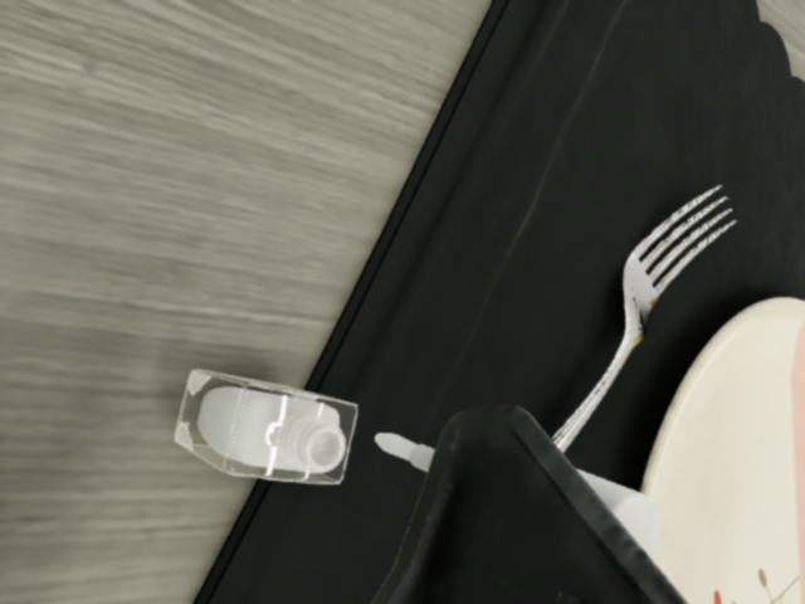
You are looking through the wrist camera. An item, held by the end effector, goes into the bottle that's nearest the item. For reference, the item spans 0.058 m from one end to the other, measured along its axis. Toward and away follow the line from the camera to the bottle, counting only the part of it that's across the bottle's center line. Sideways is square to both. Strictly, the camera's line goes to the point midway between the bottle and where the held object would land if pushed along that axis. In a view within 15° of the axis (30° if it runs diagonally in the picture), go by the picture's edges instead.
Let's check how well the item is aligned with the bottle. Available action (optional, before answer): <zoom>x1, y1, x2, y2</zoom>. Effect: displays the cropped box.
<zoom>270, 340, 460, 530</zoom>
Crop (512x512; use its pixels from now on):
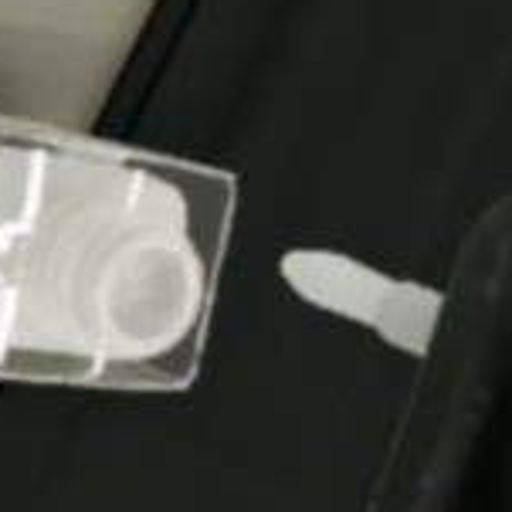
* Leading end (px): (294, 264)
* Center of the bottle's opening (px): (150, 294)
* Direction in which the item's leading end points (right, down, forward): [-0.62, -0.13, 0.77]
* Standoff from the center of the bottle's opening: 16 mm
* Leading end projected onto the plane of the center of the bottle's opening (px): (178, 225)

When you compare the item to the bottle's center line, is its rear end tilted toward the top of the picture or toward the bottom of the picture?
Down

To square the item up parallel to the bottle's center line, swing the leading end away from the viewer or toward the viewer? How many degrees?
3° away

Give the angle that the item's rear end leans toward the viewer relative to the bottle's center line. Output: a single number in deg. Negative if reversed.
-3

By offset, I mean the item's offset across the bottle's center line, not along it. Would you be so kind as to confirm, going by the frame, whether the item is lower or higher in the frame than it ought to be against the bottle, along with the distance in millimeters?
Higher, 6 mm

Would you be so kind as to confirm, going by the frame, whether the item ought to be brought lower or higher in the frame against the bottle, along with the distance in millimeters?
Lower, 6 mm
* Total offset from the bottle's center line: 6 mm
